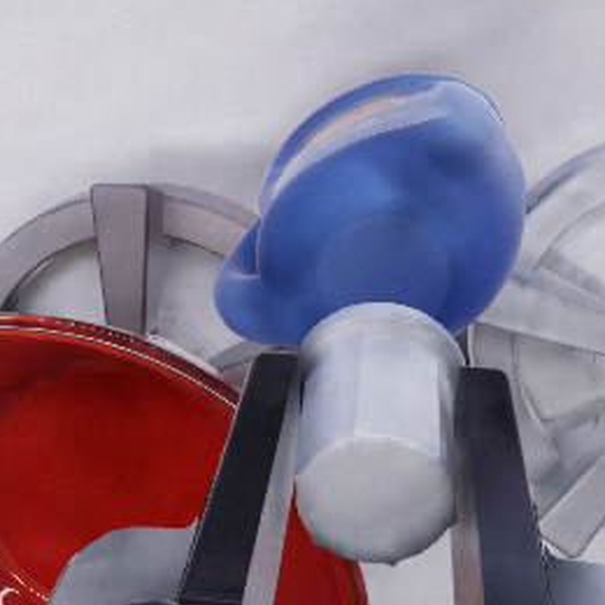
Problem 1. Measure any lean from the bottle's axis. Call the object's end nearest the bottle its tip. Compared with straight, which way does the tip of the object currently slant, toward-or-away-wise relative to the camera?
Toward the camera

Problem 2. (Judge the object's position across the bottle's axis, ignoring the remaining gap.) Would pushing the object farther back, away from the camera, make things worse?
Yes

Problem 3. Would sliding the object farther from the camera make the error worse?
Yes

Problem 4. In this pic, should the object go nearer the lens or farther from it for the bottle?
Nearer

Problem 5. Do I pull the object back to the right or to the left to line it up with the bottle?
left

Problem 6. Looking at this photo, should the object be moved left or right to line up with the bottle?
It should be moved left.
